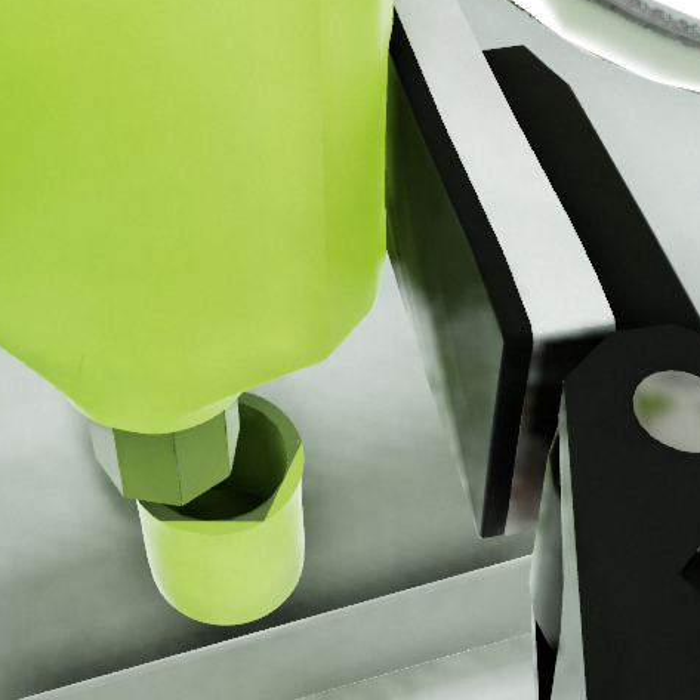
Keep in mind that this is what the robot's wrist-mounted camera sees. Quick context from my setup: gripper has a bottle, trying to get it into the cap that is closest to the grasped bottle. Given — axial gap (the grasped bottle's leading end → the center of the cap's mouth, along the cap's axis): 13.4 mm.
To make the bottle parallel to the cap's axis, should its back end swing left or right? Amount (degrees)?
left, 1.0 degrees
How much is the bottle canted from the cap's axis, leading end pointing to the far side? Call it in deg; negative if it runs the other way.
4.0
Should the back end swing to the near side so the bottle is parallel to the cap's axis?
no
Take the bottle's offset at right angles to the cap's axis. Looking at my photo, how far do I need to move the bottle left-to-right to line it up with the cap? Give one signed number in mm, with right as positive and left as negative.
+5 mm
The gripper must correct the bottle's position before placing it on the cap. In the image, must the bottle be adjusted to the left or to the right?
To the right
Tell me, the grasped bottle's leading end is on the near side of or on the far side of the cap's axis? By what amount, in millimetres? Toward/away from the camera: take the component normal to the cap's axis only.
near side, 8 mm
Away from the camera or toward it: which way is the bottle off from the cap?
toward
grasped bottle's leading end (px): (167, 441)
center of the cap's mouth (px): (214, 457)
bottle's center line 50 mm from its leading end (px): (117, 40)
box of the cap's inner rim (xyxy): [142, 400, 288, 521]
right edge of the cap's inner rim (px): (287, 447)
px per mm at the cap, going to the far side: 7.5
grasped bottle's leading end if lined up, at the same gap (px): (203, 370)
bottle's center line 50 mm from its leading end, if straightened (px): (104, 17)
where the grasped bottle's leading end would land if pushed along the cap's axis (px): (180, 529)
